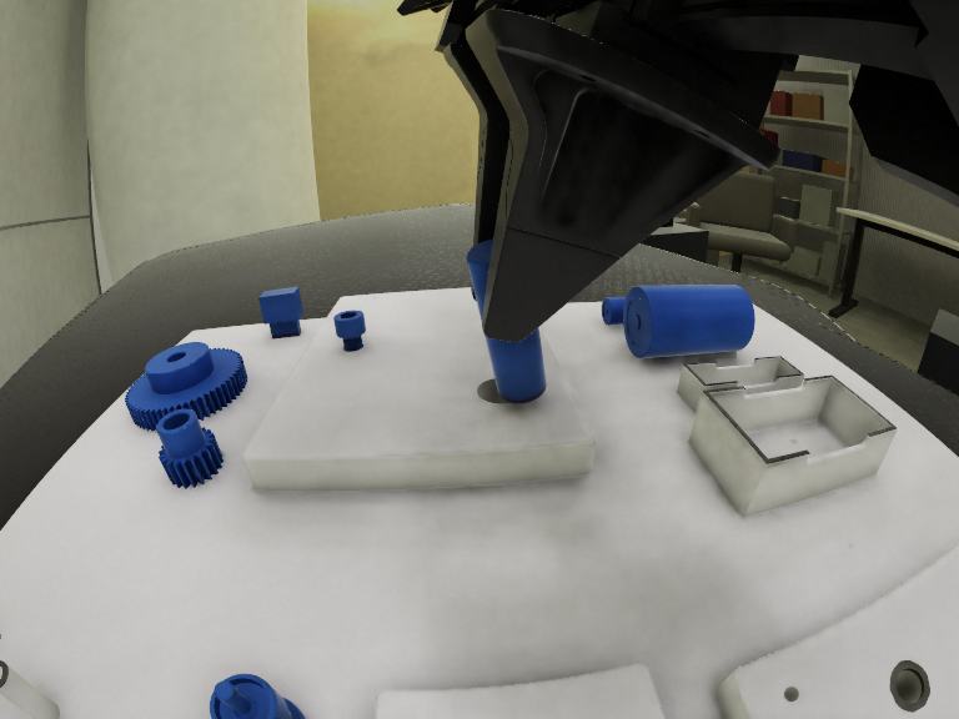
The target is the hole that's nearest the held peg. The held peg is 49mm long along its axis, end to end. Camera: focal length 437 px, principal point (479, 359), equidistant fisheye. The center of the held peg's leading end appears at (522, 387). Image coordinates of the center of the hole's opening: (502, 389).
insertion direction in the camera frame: [0.03, 0.89, 0.45]
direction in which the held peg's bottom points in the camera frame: [0.20, 0.77, 0.61]
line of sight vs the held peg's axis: 48 degrees
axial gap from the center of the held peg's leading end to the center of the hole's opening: 0.4 cm
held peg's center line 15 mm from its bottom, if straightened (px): (522, 345)
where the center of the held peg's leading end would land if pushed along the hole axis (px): (522, 396)

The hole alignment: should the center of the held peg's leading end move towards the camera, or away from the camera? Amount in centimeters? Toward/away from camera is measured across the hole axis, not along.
away, 0.4 cm

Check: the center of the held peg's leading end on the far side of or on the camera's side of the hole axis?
camera's side

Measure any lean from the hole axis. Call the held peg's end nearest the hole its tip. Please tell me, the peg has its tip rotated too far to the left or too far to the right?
Too far to the right.

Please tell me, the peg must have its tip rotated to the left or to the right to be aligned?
To the left.

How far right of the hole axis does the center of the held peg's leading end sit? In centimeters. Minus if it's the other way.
0.7

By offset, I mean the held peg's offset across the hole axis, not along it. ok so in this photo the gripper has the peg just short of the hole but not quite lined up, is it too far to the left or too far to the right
too far to the right

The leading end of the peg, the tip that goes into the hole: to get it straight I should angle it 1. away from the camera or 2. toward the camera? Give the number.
2
